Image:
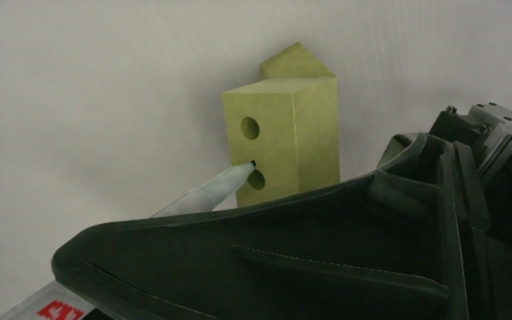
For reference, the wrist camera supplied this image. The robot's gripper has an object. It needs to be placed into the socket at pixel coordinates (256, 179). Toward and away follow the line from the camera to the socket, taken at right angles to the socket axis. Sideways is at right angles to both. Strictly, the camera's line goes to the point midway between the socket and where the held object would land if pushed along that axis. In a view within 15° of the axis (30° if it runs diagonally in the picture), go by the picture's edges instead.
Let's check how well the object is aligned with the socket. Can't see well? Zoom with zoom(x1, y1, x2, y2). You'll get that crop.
zoom(200, 110, 300, 210)
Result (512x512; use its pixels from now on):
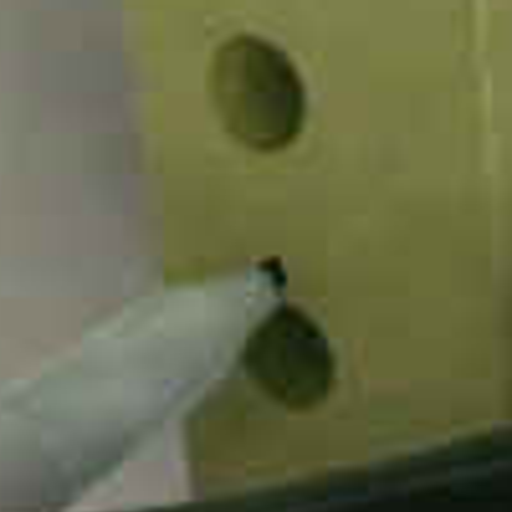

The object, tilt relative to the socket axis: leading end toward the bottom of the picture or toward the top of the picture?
up

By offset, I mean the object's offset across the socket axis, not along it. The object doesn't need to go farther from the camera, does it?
Yes, it does.

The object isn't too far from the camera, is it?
No, it isn't.

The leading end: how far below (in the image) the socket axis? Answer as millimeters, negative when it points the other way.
-6.0

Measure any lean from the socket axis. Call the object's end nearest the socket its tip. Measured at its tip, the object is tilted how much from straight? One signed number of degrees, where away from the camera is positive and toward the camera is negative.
+3°

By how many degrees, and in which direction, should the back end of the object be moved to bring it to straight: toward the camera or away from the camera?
3°, away from the camera

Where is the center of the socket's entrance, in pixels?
(286, 356)

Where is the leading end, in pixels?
(280, 270)

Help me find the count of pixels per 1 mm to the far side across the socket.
8.9

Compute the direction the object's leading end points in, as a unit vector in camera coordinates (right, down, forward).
[0.52, -0.37, 0.77]

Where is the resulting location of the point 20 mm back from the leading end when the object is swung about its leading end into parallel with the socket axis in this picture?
(106, 368)
